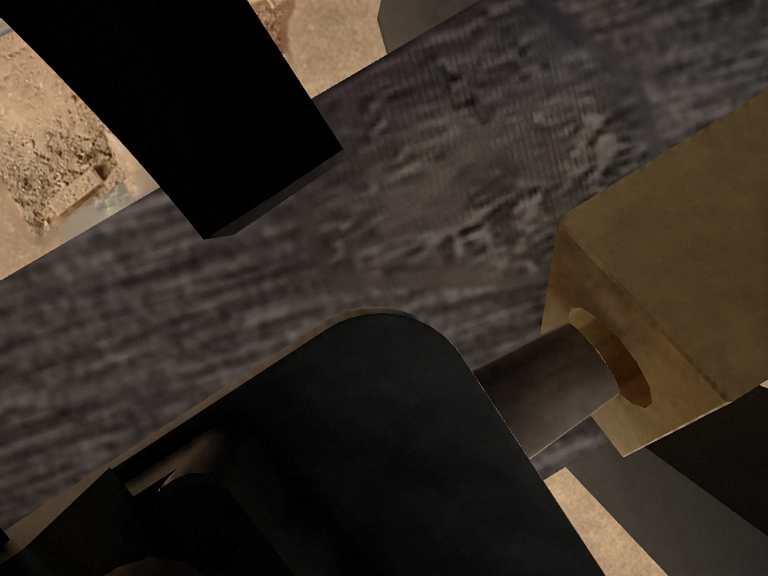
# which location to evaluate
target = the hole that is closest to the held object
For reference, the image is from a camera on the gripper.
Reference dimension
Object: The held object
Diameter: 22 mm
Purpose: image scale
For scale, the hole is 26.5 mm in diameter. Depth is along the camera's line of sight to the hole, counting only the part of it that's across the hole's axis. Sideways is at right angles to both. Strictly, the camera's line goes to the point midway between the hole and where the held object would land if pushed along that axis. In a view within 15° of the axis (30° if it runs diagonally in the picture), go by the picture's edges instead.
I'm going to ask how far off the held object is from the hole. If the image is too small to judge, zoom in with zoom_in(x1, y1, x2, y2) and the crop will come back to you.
zoom_in(480, 240, 700, 460)
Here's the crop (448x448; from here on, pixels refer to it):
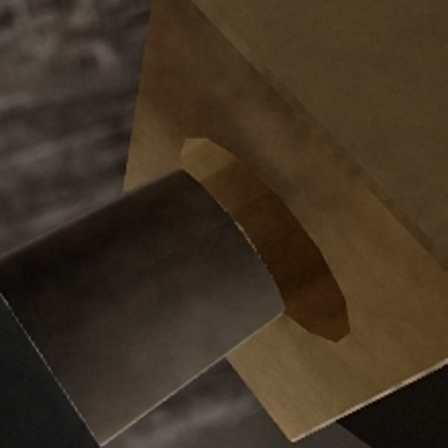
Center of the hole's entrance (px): (258, 237)
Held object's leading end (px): (243, 228)
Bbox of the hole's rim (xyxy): [181, 137, 350, 342]
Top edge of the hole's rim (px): (183, 140)
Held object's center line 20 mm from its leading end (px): (79, 329)
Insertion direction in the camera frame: [0.85, -0.52, 0.02]
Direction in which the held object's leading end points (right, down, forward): [0.83, -0.55, -0.09]
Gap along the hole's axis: 3.1 mm
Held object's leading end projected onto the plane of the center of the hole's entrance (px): (268, 213)
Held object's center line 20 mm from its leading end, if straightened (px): (81, 329)
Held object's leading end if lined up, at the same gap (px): (234, 251)
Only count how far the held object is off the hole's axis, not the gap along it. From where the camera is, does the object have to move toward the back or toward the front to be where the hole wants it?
back
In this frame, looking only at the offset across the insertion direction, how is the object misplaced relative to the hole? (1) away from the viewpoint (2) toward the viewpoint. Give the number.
2
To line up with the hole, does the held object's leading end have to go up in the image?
No
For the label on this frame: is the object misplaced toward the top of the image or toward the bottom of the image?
Top
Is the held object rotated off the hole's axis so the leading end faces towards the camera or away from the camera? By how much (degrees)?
Towards, 6°
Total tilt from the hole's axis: 6°
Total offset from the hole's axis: 7.6 mm
